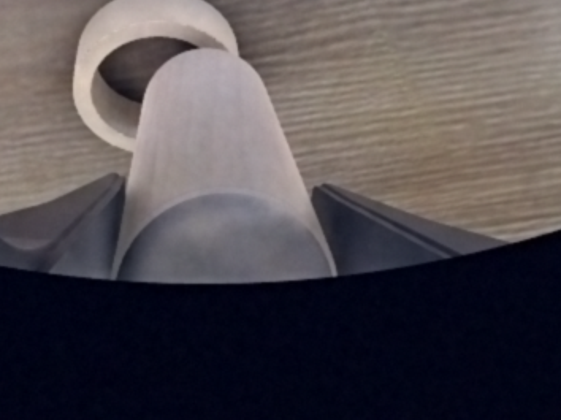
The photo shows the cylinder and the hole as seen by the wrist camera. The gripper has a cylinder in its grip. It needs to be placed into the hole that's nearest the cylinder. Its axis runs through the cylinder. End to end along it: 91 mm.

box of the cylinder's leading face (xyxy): [142, 48, 269, 172]
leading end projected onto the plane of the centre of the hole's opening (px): (204, 88)
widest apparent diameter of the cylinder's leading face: 127 px
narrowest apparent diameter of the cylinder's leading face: 123 px
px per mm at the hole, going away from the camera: 3.2
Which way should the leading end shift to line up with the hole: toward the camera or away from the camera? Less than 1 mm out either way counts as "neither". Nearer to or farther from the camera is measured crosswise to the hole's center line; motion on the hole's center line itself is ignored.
neither
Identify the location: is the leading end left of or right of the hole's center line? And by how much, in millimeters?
right, 11.6 mm
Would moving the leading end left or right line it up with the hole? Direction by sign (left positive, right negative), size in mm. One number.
11.6
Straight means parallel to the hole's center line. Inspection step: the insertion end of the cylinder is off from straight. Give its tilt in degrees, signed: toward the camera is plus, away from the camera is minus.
-24.0°
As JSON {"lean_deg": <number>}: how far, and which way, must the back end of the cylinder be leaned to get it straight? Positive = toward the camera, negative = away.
{"lean_deg": -24.0}
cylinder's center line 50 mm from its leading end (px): (212, 186)
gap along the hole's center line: 8.5 mm
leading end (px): (206, 110)
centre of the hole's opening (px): (157, 91)
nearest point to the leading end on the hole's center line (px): (157, 113)
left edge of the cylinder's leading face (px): (142, 112)
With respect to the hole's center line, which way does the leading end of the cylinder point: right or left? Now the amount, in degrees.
right, 0.7 degrees
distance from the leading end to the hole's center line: 11.6 mm
